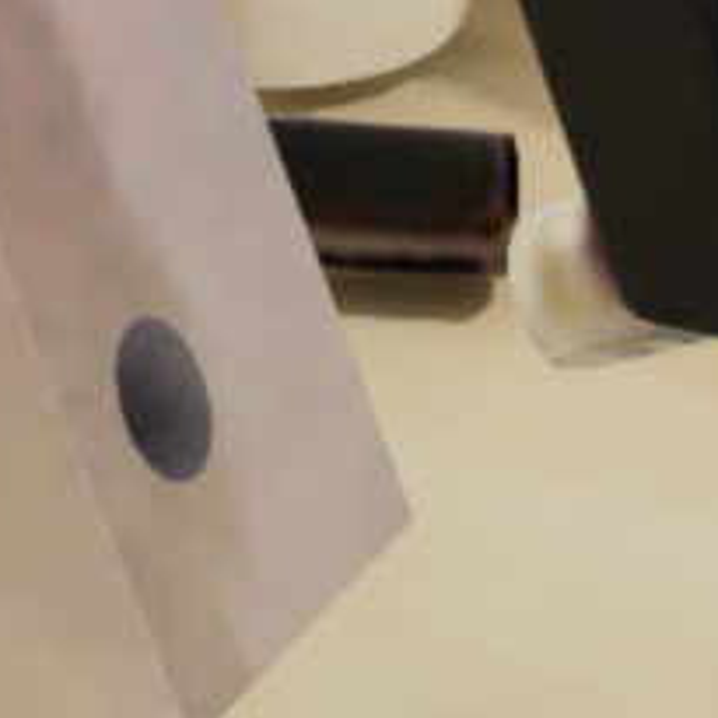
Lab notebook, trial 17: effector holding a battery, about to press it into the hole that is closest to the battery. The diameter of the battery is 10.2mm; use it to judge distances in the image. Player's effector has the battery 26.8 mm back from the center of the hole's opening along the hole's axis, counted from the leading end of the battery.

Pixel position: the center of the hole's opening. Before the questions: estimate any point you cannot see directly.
(165, 398)
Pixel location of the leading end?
(529, 299)
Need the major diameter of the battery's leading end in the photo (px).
164
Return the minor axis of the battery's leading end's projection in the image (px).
63
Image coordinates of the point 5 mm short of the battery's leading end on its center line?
(603, 279)
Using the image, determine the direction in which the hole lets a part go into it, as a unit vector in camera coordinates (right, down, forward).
[-0.83, 0.25, 0.49]
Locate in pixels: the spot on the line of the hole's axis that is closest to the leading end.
(524, 300)
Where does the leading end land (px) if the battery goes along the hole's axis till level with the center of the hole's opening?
(171, 397)
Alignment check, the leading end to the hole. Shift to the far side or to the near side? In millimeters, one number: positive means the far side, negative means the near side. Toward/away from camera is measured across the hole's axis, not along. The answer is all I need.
-0.8
